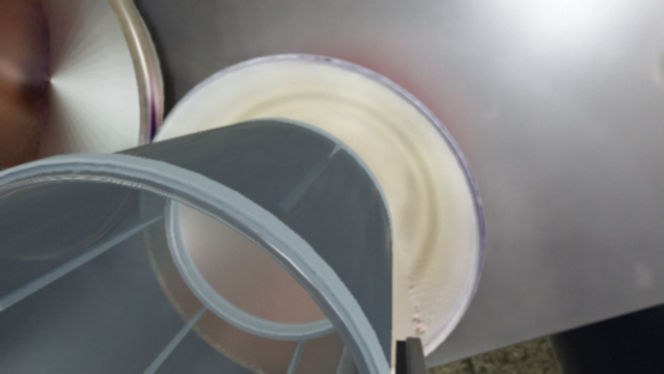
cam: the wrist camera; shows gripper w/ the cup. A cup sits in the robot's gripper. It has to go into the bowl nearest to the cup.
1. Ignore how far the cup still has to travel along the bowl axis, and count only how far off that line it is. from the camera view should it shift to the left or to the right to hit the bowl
to the right

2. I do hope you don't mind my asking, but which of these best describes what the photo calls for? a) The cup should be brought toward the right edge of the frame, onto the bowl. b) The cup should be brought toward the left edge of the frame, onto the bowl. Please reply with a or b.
a

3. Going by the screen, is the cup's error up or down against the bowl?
The error is up on the screen.

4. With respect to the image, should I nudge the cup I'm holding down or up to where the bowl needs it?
down

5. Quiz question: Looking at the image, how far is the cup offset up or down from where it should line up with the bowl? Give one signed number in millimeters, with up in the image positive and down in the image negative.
+5.9 mm
